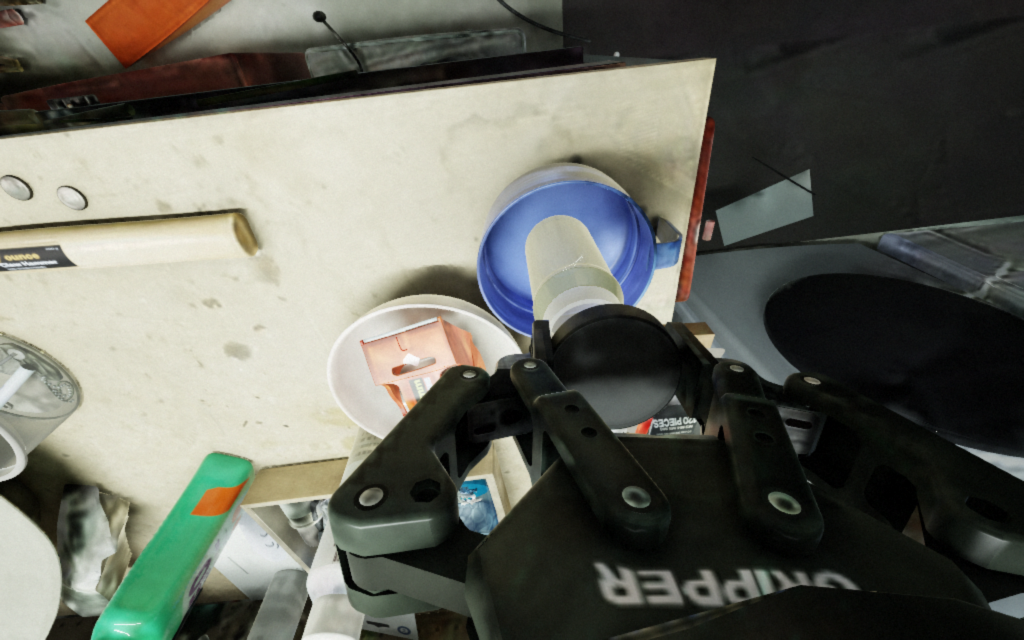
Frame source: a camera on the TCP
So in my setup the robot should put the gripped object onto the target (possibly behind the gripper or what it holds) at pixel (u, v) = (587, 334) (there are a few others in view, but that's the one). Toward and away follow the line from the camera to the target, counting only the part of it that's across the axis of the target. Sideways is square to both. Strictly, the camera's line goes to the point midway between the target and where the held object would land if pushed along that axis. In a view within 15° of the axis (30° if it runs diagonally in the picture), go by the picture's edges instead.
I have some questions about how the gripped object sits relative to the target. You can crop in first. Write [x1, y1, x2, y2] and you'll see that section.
[480, 180, 730, 430]
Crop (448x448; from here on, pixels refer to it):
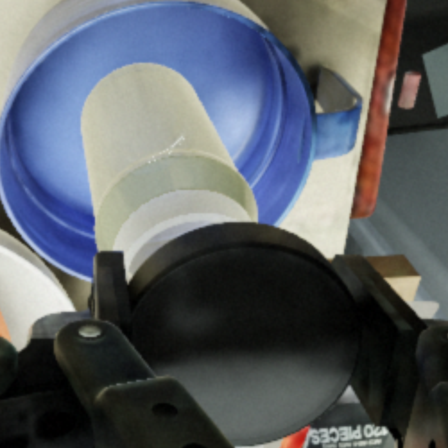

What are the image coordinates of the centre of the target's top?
(192, 276)

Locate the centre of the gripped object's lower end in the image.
(229, 325)

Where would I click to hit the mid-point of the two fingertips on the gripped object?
(219, 285)

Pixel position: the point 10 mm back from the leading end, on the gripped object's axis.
(238, 350)

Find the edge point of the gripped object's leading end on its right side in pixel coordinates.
(343, 290)

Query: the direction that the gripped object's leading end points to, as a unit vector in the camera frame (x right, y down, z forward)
[0.05, -0.41, 0.91]

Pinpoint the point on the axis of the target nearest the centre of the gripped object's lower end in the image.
(221, 363)

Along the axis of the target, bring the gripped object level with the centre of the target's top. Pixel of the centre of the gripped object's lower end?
(198, 241)

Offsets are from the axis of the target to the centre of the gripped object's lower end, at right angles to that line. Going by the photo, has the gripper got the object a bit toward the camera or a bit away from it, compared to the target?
A bit toward the camera, 10.4 mm.

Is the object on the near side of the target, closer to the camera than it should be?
Yes

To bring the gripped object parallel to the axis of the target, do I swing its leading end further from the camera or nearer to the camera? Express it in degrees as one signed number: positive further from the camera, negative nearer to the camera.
-11

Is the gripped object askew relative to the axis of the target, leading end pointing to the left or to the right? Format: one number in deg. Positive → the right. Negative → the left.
1
